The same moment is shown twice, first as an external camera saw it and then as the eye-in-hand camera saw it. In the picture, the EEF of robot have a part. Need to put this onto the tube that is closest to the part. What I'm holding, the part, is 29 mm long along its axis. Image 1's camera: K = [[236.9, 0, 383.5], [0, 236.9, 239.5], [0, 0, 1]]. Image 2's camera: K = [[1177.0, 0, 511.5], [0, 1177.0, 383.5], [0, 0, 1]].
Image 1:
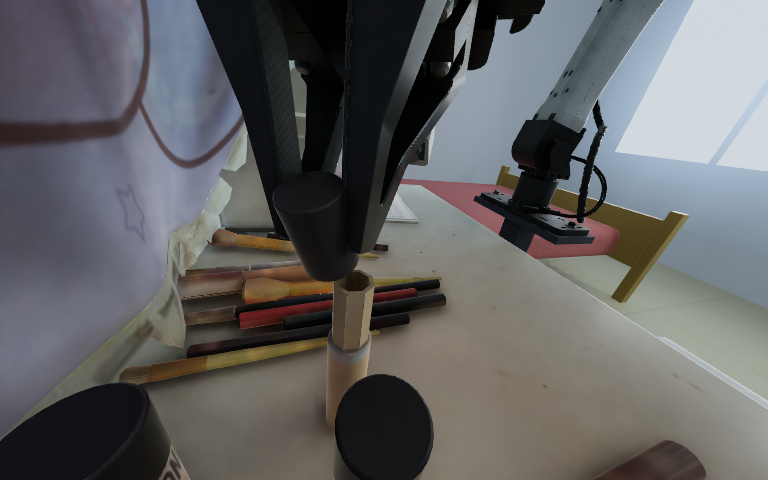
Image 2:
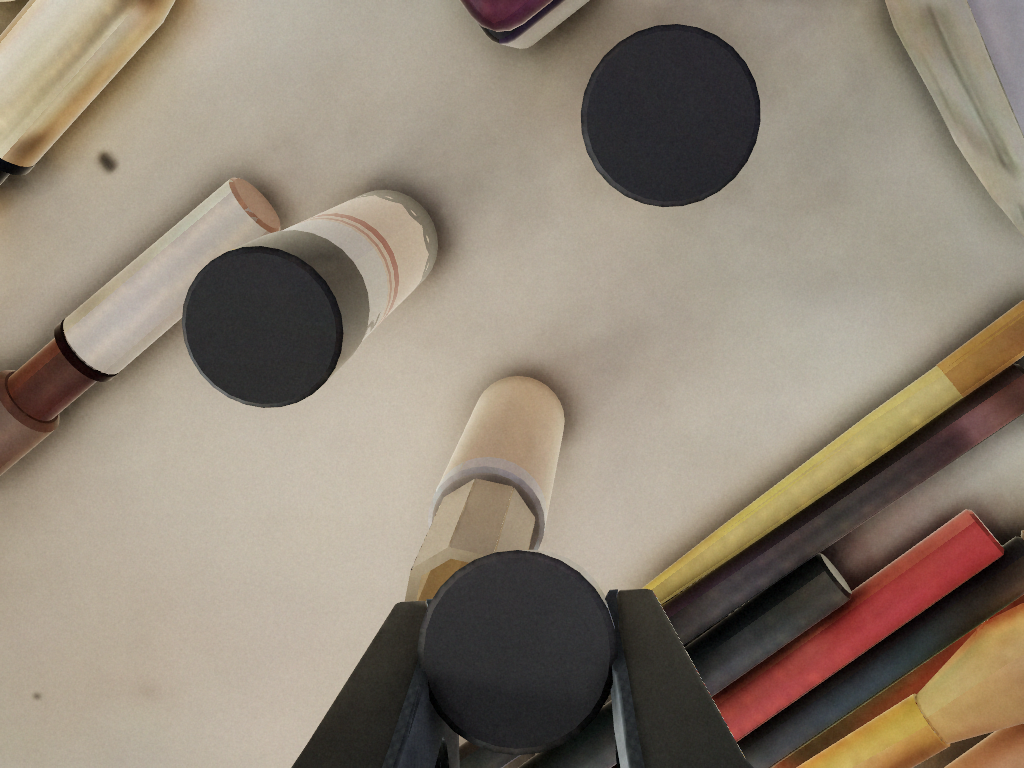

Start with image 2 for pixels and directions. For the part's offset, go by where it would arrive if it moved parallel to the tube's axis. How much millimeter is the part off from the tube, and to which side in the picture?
9 mm to the right
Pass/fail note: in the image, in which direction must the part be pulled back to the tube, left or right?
Left
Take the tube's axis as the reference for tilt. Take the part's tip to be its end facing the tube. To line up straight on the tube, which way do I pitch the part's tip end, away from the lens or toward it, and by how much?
Toward the lens, 22°
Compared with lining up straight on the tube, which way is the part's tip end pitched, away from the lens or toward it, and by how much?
Away from the lens, 22°
